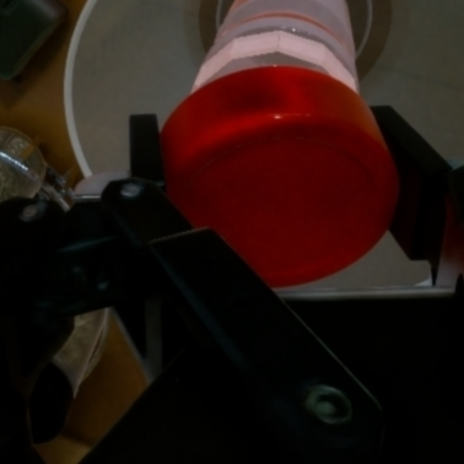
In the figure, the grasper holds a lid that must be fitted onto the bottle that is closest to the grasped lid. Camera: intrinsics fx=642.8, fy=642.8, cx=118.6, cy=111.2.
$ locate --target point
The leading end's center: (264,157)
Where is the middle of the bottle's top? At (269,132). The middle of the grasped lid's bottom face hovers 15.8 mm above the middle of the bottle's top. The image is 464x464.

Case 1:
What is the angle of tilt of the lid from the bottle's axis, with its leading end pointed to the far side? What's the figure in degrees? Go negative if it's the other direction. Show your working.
Leading end at (264,157)
10 mm back along its center line: (270,185)
If it were straight, that would be at (261,176)
The difference has a component of 8.1 px to the far side
At about 3.75 px/mm, that's 8.1 / 3.75 = 2.2 mm
Its rear end leans asin(2.2 / 10) = 13° that way, so its leading end points to the near side
Final answer: -13
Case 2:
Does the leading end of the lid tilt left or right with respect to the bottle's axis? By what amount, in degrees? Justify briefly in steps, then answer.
Leading end at (264,157)
10 mm back along its center line: (270,185)
If it were straight, that would be at (261,176)
The difference has a component of 10.2 px right
At about 4.37 px/mm, that's 10.2 / 4.37 = 2.3 mm
Its rear end leans asin(2.3 / 10) = 13° that way, so its leading end points left
Final answer: Left, 13°
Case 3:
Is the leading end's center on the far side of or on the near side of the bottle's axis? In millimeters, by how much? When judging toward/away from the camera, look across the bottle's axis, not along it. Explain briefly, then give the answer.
Leading end at (264,157), bottle at (269,132)
Gap along the axis ≈ 15.8 mm
Pushed straight on, it lands at (267,132)
Its miss has a component of 0.3 px to the near side
Scale that way ≈ 3.38 px/mm
Offset = 0.3 / 3.38 = 0.1 mm
Final answer: Near side, 0.1 mm
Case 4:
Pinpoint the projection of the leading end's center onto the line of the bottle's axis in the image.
(266,158)
